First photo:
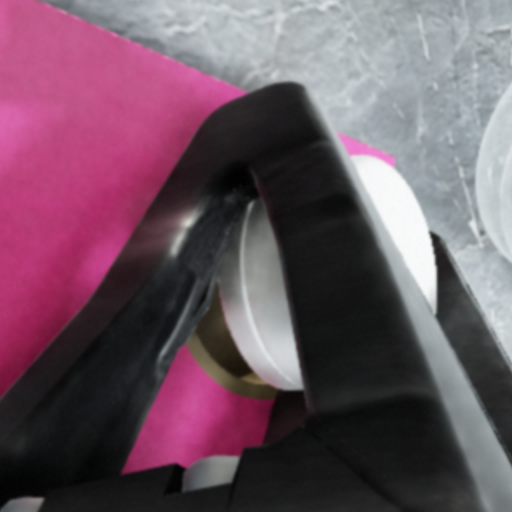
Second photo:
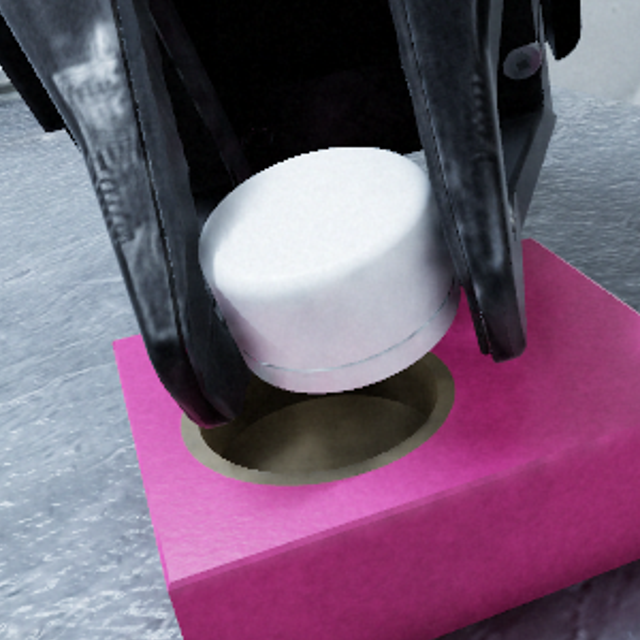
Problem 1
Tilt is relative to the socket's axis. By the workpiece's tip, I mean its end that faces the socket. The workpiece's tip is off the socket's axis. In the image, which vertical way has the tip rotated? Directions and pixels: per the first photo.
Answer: Down
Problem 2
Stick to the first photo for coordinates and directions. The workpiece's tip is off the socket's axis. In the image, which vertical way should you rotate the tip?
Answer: Up
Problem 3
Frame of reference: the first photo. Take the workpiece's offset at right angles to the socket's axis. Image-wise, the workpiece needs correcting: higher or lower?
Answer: Higher
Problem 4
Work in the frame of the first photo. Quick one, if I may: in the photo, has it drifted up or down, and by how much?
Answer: Down, 0.6 mm
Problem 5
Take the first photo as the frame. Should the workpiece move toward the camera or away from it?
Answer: away
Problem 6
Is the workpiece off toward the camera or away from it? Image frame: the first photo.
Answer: toward
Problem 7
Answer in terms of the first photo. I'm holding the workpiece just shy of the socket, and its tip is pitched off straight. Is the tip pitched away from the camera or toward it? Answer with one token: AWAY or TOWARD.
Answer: TOWARD
